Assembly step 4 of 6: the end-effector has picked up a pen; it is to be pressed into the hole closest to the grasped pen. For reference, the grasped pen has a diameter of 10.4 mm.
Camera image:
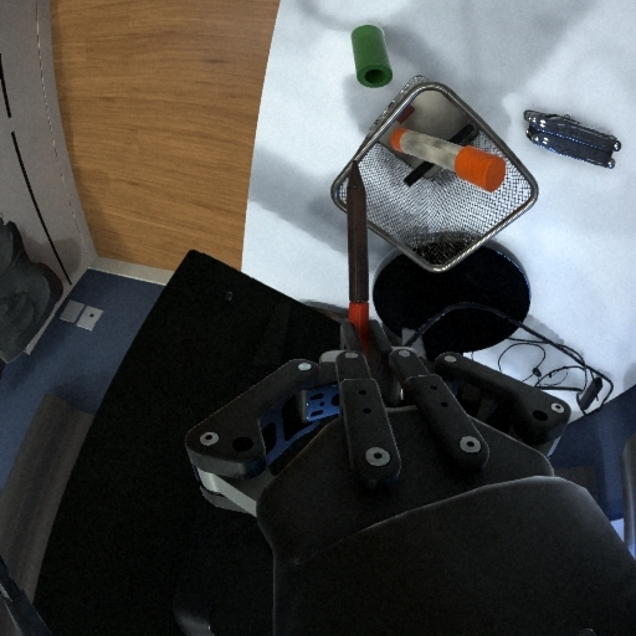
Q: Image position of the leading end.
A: (354, 160)
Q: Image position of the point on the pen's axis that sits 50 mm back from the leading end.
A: (358, 253)
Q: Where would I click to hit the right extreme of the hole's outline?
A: (385, 75)
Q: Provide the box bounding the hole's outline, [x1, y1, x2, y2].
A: [364, 69, 385, 83]
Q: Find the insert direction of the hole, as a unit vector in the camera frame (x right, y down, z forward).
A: [-0.03, -1.00, 0.07]
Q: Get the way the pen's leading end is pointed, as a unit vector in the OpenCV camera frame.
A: [-0.03, -0.99, -0.14]
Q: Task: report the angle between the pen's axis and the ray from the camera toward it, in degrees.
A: 71 deg
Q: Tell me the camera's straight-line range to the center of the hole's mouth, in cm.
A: 21.7 cm
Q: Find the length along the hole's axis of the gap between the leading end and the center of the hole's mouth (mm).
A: 62.7 mm
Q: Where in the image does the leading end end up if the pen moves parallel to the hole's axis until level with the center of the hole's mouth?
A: (346, 79)
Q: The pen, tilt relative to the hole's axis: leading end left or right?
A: right
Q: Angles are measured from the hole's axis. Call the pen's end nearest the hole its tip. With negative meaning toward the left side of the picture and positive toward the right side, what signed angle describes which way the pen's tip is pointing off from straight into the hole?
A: +3°
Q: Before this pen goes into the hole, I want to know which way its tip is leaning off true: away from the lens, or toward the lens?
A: Toward the lens
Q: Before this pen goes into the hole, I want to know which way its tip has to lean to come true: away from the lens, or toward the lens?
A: Away from the lens
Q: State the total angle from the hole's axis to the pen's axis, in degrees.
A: 12 deg
